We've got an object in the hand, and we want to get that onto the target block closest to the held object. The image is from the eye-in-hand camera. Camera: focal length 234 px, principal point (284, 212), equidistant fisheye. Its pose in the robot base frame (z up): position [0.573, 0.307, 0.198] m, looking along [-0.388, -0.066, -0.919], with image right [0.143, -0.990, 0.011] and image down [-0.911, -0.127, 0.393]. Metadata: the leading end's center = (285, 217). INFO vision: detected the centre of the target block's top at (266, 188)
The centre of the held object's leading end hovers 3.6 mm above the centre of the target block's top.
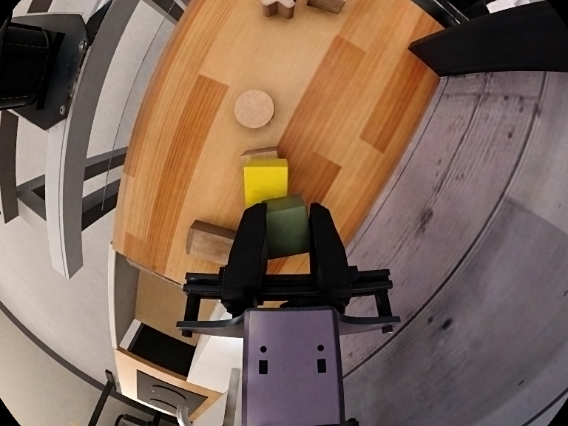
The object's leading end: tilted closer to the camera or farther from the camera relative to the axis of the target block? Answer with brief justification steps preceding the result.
If it were straight, the object would be seen about 24° from end-on
It's seen about 20° from end-on
Its tail end leans 24 - 20 = 4° closer to the camera, so its leading end points farther from the camera
Answer: Farther
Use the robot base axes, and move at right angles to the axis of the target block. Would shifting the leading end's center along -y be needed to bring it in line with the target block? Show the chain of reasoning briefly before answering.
Move right ≈ -13.5 mm, along [0.07, -1.00, 0.00]
Move farther from the camera ≈ -17.4 mm, along [-1.00, -0.07, 0.00]
y: -13.5 × -1.0 + -17.4 × -0.07 = 14.7 mm
Answer: No
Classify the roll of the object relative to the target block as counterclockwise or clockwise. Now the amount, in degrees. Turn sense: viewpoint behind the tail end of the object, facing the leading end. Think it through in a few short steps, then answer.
Across its leading end, its midline runs from (265, 220) to (305, 213)
Matched to the target block, that would run from (264, 217) to (305, 217)
So it's rolled about 11° counterclockwise
Answer: Counterclockwise, 11°
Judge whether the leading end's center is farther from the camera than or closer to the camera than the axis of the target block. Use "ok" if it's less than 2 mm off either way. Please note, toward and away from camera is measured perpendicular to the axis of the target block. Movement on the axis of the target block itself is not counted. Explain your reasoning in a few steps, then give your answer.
Leading end at (285, 217), target block at (266, 188)
Gap along the axis ≈ 3.6 mm
Pushed straight on, it lands at (285, 214)
Its miss has a component of 25.3 px farther from the camera
Scale that way ≈ 1.45 px/mm
Offset = 25.3 / 1.45 = 17.4 mm
Answer: Farther
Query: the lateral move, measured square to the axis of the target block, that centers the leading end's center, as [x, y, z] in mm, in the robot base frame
[16.4, 14.7, 0.0]
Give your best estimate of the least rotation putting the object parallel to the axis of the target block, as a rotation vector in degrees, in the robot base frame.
[1, -4, 0]
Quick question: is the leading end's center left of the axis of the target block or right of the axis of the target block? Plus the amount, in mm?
Right, 13.5 mm
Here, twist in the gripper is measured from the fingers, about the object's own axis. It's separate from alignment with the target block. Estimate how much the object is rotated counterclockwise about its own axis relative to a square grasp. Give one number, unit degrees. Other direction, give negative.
+10
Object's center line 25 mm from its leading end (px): (286, 232)
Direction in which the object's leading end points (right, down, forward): [-0.01, -0.33, 0.94]
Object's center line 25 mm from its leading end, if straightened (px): (286, 235)
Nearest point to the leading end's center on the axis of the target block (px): (265, 190)
